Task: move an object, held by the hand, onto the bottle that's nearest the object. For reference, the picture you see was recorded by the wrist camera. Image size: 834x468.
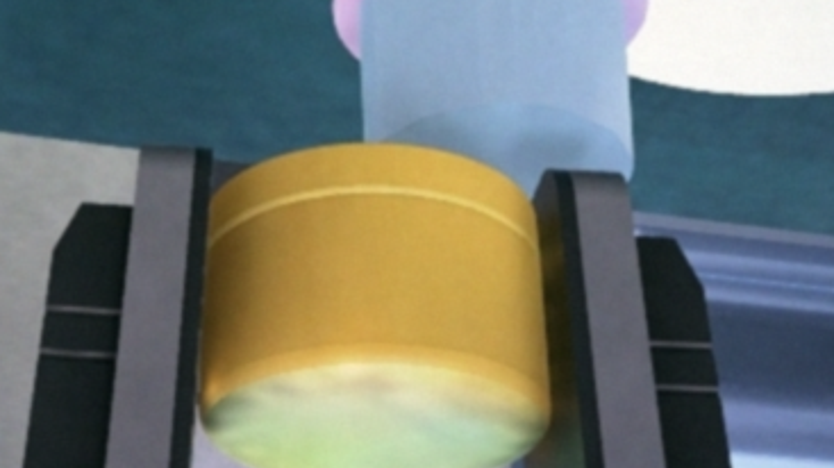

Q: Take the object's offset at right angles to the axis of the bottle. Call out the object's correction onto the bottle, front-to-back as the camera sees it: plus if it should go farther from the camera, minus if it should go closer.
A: +5.3 mm
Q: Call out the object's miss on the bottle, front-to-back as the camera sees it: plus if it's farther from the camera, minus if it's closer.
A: -5.3 mm
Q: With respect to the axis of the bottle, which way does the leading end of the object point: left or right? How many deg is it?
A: left, 1°
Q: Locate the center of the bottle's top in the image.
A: [498, 171]
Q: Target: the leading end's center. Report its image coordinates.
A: [368, 226]
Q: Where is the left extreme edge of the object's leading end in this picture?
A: [204, 231]
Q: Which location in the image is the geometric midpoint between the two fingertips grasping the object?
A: [372, 259]
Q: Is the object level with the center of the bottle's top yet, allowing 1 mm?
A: no
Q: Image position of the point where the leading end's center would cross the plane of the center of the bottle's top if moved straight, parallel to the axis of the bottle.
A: [369, 147]
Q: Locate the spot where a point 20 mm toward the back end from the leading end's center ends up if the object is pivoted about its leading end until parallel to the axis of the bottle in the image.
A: [367, 426]
